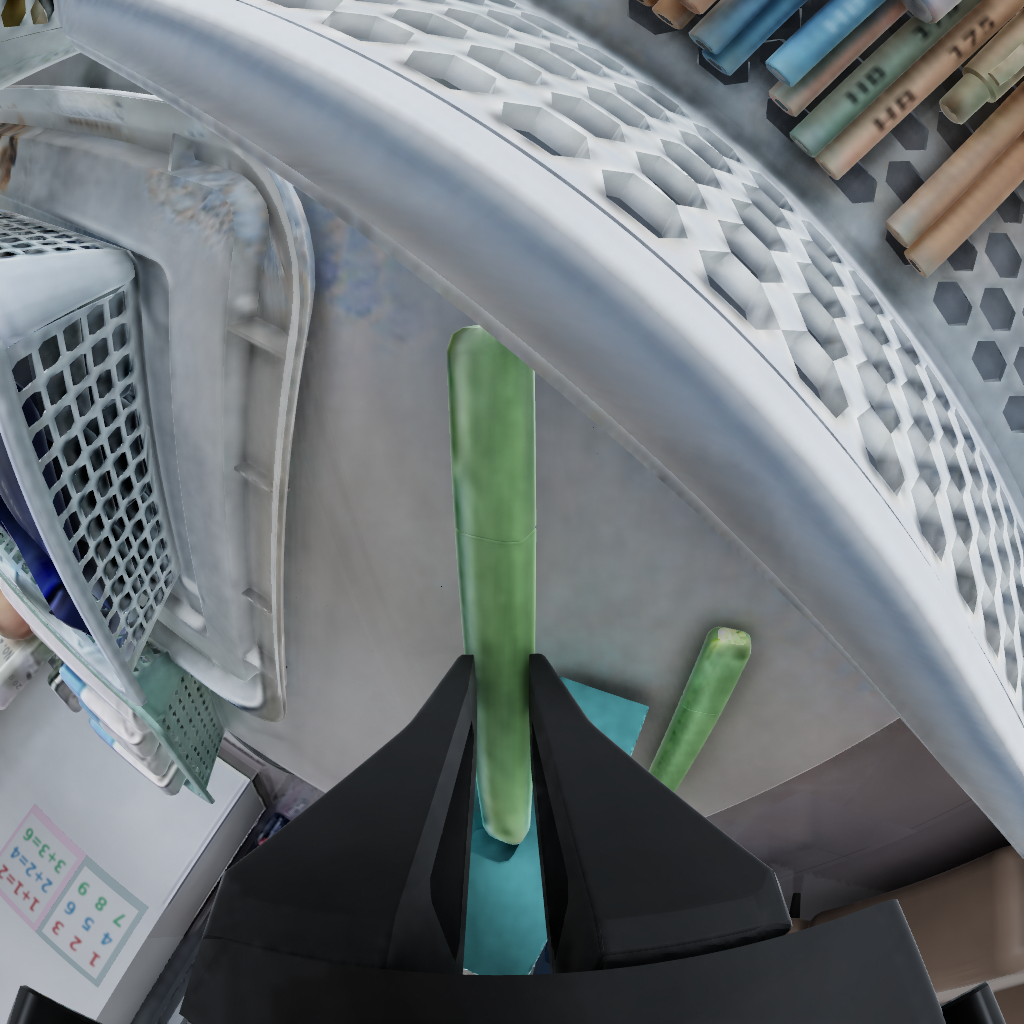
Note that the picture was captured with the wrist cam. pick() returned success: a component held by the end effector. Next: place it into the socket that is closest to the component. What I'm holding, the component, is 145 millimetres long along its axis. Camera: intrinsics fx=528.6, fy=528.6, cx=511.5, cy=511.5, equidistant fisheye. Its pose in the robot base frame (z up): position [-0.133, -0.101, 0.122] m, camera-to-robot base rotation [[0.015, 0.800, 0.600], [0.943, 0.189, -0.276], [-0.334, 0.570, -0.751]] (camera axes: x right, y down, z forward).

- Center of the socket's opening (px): (489, 836)
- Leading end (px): (506, 832)
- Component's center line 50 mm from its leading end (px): (502, 732)
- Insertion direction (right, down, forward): [0.02, 0.80, 0.60]
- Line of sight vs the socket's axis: 18°
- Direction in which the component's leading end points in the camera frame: [0.01, 0.91, 0.41]
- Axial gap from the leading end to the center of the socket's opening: 3.3 mm
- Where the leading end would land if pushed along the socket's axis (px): (507, 835)
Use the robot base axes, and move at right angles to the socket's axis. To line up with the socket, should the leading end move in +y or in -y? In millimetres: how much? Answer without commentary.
-y, 5.0 mm
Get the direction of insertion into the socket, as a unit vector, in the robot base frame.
[1.00, 0.00, 0.00]
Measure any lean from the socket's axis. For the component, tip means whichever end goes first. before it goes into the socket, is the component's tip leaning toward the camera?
yes
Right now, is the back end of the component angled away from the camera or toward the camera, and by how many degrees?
Away from the camera, 12 degrees
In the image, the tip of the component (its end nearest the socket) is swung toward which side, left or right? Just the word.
left
